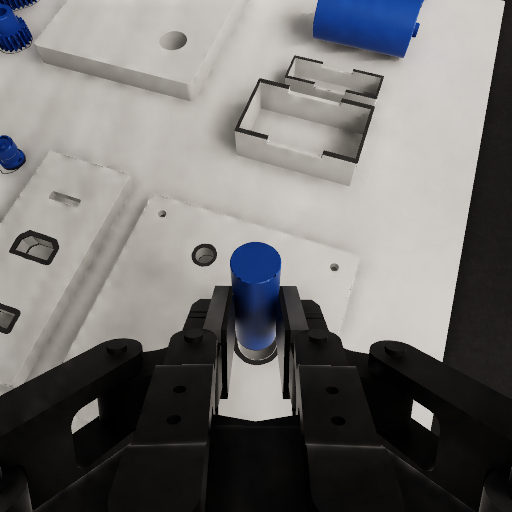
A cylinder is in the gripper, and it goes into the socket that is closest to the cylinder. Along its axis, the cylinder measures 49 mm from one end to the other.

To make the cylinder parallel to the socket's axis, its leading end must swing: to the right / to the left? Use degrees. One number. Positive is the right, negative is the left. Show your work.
Leading end at (255,332)
30 mm back along its center line: (255,293)
If it were straight, that would be at (254,307)
The difference has a component of 1.1 px to the right
At about 2.93 px/mm, that's 1.1 / 2.93 = 0.4 mm
Its top leans asin(0.4 / 30) = 1° that way, so its leading end points to the left
=> 1

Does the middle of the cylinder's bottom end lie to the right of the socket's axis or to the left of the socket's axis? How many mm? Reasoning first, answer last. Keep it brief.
Leading end at (255,332), socket at (257,340)
Gap along the axis ≈ 20.8 mm
Pushed straight in, it lands at (256,345)
Its miss has a component of 0.8 px to the left
Scale that way ≈ 2.27 px/mm
Offset = 0.8 / 2.27 = 0.4 mm
=> 0.4 mm left

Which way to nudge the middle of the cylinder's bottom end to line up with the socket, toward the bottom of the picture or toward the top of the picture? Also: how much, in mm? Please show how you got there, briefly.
Leading end at (255,332), socket at (257,340)
Gap along the axis ≈ 20.8 mm
Pushed straight in, it lands at (256,345)
Its miss has a component of 5.0 px toward the bottom of the picture
Scale that way ≈ 2.24 px/mm
Offset = 5.0 / 2.24 = 2.2 mm
=> 2.2 mm up

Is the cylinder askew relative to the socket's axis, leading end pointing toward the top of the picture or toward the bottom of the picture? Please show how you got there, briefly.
Leading end at (255,332)
30 mm back along its center line: (255,293)
If it were straight, that would be at (254,307)
The difference has a component of 14.5 px toward the top of the picture
At about 2.77 px/mm, that's 14.5 / 2.77 = 5.2 mm
Its top leans asin(5.2 / 30) = 10° that way, so its leading end points toward the bottom of the picture
=> down

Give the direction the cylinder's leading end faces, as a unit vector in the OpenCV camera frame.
[0.00, 0.58, 0.81]
